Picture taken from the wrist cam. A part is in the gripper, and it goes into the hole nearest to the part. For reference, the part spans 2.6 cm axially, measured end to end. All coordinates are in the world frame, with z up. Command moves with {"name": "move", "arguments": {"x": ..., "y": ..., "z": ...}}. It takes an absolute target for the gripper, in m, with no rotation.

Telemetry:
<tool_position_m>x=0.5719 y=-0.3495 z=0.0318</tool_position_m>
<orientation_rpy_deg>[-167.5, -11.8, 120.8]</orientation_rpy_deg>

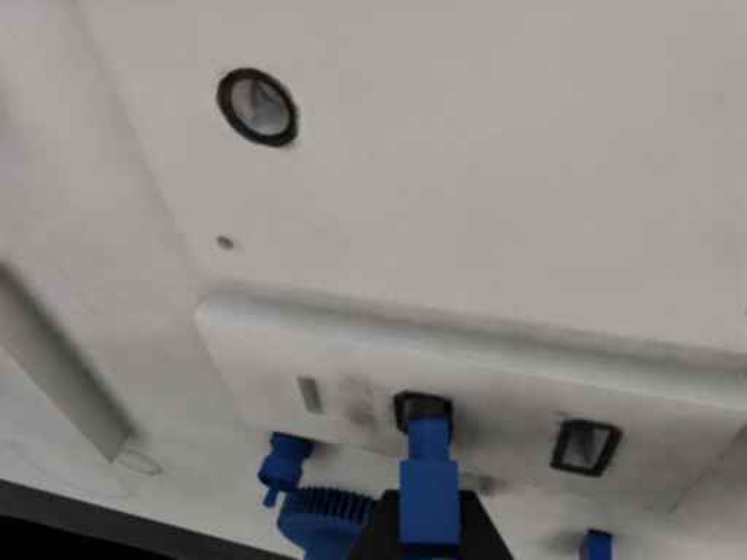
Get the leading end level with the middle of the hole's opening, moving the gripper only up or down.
{"name": "move", "arguments": {"x": 0.5719, "y": -0.3495, "z": 0.0287}}
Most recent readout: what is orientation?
[-167.5, -11.8, 120.8]
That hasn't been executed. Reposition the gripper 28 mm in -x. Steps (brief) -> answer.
Now at x=0.5719 y=-0.3495 z=0.0318
Move by x=-0.0280 y=0.0000 z=0.0000
x: 0.5719 - 0.0280 = 0.5439
y: -0.3495 + 0.0000 = -0.3495
z: 0.0318 + 0.0000 = 0.0318
Answer: {"name": "move", "arguments": {"x": 0.5439, "y": -0.3495, "z": 0.0318}}
